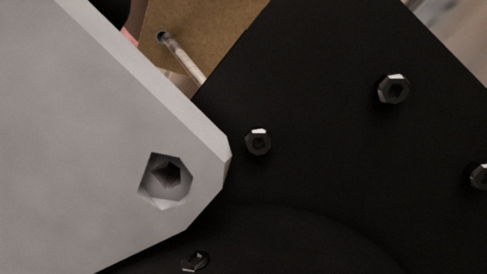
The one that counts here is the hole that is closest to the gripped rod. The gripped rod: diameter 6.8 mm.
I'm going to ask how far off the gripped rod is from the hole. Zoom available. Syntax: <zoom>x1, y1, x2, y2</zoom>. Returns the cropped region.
<zoom>110, 0, 210, 100</zoom>
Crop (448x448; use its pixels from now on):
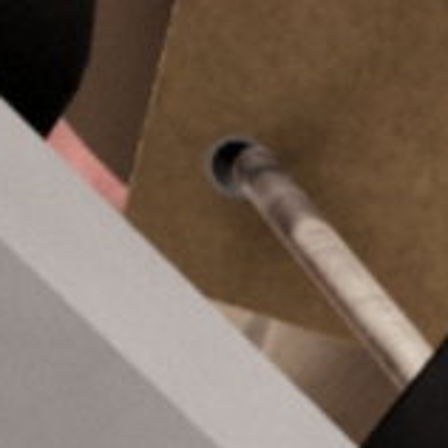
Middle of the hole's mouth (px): (239, 167)
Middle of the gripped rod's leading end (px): (253, 168)
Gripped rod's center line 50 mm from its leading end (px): (401, 350)
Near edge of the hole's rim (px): (242, 141)
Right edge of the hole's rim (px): (266, 173)
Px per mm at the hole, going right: 6.8
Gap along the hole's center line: 3.0 mm
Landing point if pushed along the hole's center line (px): (254, 161)
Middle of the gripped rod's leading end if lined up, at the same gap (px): (238, 174)
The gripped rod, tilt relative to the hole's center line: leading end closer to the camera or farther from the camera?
Closer
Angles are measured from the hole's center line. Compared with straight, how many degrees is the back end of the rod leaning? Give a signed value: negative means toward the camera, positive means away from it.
+5°
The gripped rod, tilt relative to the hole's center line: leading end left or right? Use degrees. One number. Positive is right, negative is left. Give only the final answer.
-25
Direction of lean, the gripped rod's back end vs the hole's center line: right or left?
Right
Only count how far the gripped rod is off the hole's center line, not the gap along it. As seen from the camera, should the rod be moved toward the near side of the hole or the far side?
far
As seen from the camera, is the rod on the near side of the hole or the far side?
near
